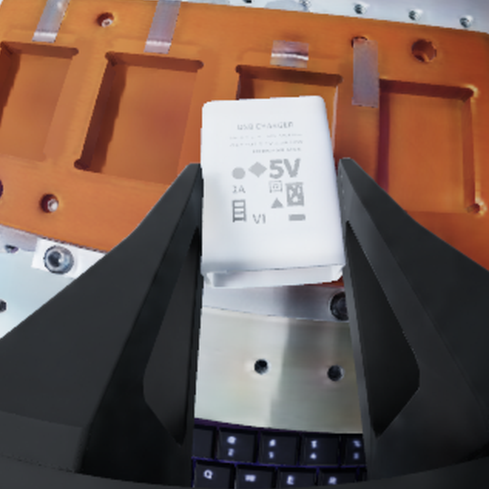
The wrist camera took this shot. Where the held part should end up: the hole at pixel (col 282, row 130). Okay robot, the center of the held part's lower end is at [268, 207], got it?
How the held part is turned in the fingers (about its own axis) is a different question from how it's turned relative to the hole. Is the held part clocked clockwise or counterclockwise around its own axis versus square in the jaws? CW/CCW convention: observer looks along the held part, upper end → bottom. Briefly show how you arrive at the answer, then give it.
Across its bottom, its midline runs from [210, 209] to [325, 203]
Square in the fingers, that would run from [210, 208] to [325, 204]
So it's rolled about 2° counterclockwise
=> counterclockwise
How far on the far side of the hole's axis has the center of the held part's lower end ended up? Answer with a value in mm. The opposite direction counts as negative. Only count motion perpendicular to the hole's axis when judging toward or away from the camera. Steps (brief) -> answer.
Bottom at [268, 207], hole at [282, 130]
Gap along the axis ≈ 15.0 mm
Pushed straight in, it lands at [268, 216]
Its miss has a component of 86.6 px to the near side
Scale that way ≈ 2.96 px/mm
Offset = 86.6 / 2.96 = 29.3 mm
=> -29.3
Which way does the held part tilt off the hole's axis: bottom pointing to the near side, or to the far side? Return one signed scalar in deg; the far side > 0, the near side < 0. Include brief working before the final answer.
If it were straight, the held part would be seen about 11° from end-on
It's seen about 19° from end-on
Its upper end leans 19 - 11 = 8° to the far side, so its bottom points to the near side
=> -8
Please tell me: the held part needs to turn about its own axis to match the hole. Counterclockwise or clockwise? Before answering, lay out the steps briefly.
Across its bottom, its midline runs from [210, 209] to [325, 203]
Matched to the hole, that would run from [211, 200] to [325, 213]
So it's rolled about 10° counterclockwise
=> clockwise
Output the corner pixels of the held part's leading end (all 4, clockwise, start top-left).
[210, 139], [317, 133], [334, 281], [211, 288]
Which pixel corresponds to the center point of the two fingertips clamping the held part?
[270, 180]
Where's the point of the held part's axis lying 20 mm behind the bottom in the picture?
[268, 180]
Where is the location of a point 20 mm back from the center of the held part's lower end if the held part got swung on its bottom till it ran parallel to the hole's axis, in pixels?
[268, 191]
